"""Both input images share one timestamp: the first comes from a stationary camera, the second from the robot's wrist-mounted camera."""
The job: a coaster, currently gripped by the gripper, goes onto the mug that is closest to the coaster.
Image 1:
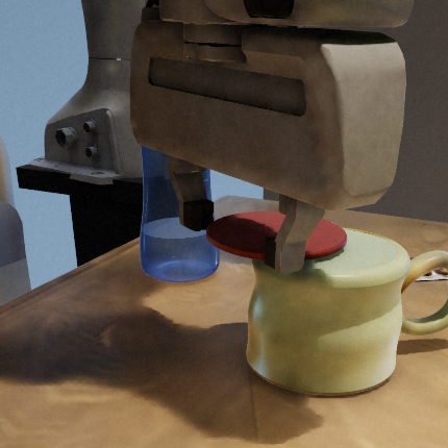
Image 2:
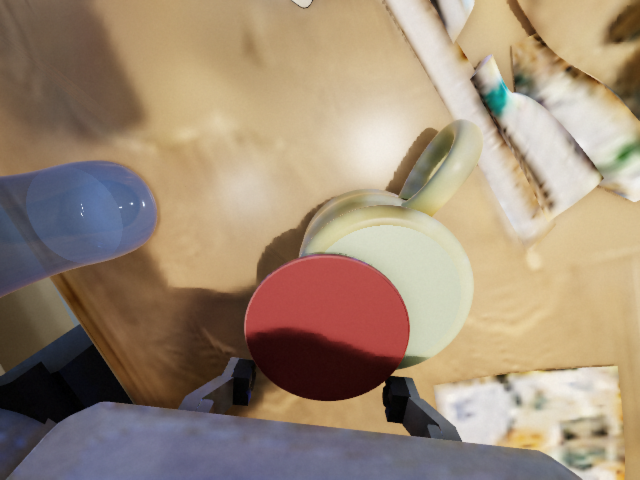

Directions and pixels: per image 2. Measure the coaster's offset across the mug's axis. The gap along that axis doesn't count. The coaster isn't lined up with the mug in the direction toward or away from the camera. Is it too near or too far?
Too far
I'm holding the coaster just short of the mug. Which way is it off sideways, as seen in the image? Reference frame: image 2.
Left.
